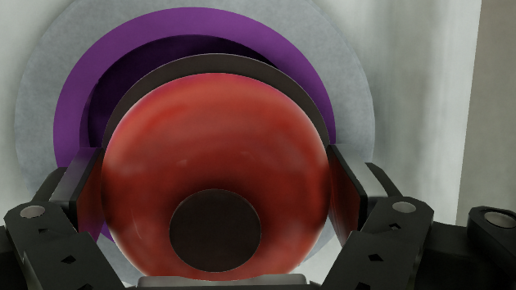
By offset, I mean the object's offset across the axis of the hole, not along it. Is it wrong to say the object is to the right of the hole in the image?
No

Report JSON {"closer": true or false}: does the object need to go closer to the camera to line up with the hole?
{"closer": true}

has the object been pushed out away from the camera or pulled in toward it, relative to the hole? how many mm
pushed out away from the camera, 3.5 mm

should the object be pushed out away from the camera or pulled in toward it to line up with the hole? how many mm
pulled in toward the camera, 3.5 mm
